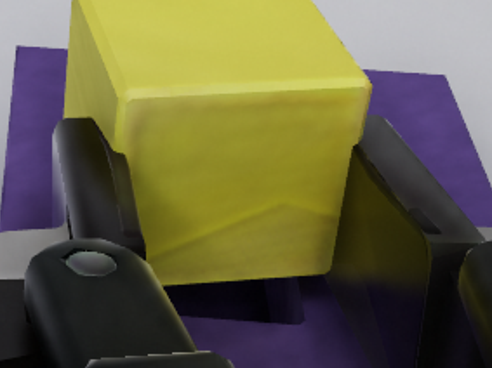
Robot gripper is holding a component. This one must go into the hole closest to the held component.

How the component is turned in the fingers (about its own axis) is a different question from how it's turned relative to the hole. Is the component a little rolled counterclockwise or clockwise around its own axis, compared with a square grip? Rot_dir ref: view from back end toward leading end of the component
Counterclockwise

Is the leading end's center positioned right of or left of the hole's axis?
Right

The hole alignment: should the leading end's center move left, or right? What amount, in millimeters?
Left, 2 mm

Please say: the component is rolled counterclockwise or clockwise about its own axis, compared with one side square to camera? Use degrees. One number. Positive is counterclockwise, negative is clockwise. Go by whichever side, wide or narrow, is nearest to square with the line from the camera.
20.7

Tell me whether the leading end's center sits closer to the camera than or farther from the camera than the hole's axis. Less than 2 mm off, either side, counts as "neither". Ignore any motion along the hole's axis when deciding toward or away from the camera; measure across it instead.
neither

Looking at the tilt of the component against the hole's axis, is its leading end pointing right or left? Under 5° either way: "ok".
ok

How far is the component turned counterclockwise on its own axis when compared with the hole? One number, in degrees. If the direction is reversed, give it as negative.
12.0

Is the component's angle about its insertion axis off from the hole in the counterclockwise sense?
Yes.
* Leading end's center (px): (189, 216)
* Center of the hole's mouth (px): (173, 240)
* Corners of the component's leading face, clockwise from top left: (59, 161), (264, 149), (334, 278), (101, 294)
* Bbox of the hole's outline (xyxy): [53, 166, 306, 325]
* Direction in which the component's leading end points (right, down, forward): [-0.03, 0.86, 0.51]
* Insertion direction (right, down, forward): [-0.03, 0.85, 0.52]
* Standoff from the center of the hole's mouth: 5 mm
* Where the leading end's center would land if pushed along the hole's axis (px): (185, 242)
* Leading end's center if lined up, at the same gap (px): (177, 213)
